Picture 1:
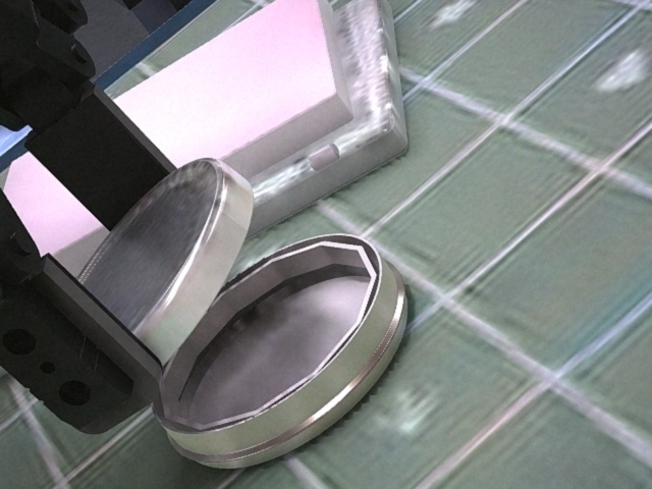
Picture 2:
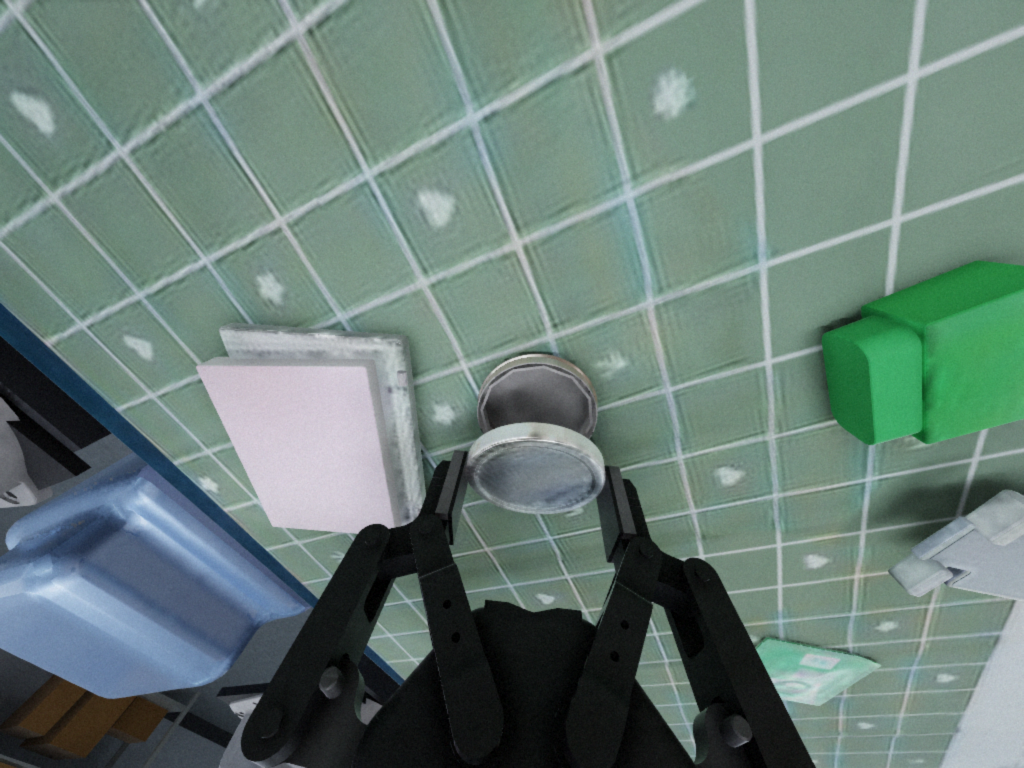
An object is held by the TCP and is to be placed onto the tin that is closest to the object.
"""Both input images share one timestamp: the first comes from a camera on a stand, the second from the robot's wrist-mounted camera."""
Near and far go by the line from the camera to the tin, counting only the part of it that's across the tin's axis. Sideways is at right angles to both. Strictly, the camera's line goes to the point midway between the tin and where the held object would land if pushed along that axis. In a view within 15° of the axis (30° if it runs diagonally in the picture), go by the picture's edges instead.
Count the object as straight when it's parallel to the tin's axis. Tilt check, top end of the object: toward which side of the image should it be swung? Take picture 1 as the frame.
Right
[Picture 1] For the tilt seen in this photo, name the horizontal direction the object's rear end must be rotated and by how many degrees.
Right, 14°
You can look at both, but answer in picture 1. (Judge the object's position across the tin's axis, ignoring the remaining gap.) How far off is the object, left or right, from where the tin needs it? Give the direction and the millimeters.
14.2 mm left
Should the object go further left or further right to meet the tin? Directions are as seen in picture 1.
right
